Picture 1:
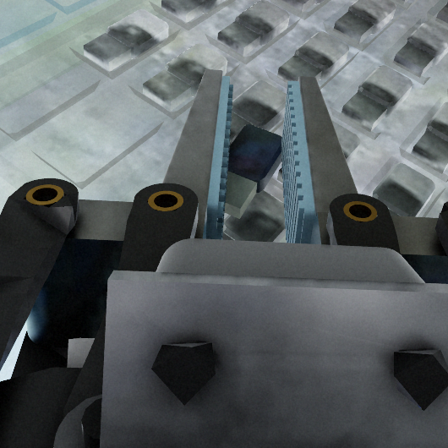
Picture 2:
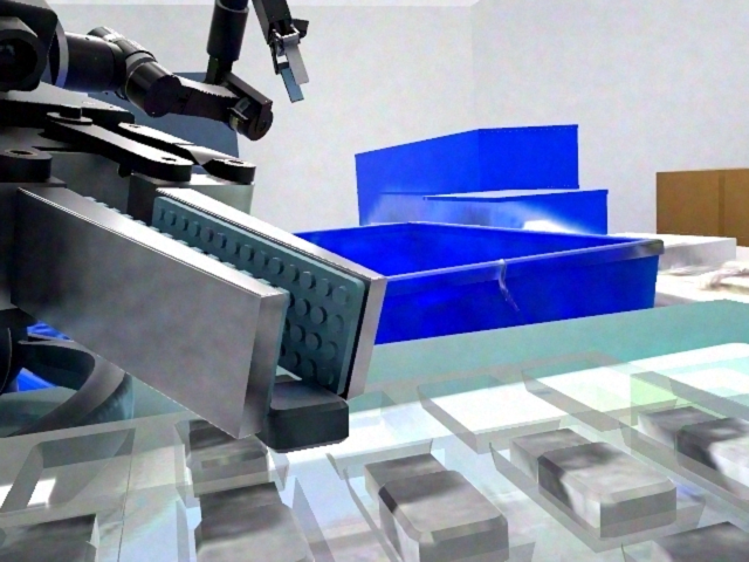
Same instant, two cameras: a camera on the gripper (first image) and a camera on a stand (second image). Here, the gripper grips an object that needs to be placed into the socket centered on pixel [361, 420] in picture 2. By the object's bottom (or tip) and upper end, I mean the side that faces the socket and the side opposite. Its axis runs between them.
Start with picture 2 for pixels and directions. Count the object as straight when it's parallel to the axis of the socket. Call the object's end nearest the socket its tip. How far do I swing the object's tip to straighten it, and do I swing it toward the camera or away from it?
2°, away from the camera
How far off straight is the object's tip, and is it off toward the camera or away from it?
2°, toward the camera
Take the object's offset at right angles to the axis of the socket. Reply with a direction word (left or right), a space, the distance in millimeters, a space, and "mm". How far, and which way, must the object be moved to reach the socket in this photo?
right 15 mm
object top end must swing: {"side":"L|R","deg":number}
{"side":"L","deg":3}
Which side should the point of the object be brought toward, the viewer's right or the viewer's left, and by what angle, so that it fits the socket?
The viewer's right, 3°
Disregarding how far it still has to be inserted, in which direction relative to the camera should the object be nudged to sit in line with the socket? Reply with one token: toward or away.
away
